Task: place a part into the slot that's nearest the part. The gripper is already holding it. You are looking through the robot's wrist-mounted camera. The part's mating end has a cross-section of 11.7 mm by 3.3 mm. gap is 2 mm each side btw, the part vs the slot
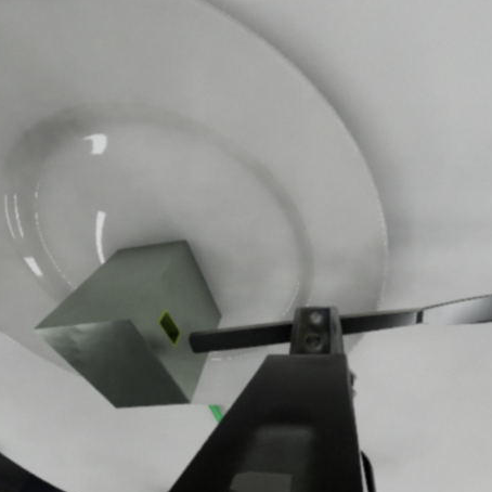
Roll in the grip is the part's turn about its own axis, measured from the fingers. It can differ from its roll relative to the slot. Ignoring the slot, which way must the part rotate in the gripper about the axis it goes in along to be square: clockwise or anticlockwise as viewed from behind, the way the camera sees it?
anticlockwise
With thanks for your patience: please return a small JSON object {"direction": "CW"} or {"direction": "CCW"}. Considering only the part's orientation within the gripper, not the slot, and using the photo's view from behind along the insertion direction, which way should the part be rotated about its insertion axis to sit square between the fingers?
{"direction": "CCW"}
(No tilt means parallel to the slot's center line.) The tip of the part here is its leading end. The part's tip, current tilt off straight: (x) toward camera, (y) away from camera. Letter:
x
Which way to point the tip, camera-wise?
Away from the camera.
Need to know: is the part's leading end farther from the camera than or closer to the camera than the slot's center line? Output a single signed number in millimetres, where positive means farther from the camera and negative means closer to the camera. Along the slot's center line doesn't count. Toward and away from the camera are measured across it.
5.4
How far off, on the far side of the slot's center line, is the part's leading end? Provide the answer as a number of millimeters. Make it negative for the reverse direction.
5.4
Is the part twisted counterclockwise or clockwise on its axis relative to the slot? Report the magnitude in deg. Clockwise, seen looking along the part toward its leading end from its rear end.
Clockwise, 10 degrees
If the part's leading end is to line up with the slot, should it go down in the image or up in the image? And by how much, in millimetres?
Up, 8.2 mm
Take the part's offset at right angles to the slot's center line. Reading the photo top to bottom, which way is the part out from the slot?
Toward the bottom
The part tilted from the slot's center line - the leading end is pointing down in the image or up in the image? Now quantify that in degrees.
Down, 1 degree
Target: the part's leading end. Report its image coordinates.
(191, 343)
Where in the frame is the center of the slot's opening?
(170, 328)
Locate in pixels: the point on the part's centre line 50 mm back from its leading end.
(291, 330)
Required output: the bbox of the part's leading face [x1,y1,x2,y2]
[187, 332, 195, 354]
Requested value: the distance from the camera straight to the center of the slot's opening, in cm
15.1 cm
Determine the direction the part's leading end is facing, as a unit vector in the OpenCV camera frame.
[-0.99, 0.12, 0.00]
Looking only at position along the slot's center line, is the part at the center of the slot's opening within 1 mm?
No
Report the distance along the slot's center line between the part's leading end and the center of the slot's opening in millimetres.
7.9 mm
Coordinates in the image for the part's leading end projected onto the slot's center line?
(185, 326)
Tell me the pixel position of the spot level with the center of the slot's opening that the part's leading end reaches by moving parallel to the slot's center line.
(176, 344)
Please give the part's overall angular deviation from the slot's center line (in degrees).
7 degrees
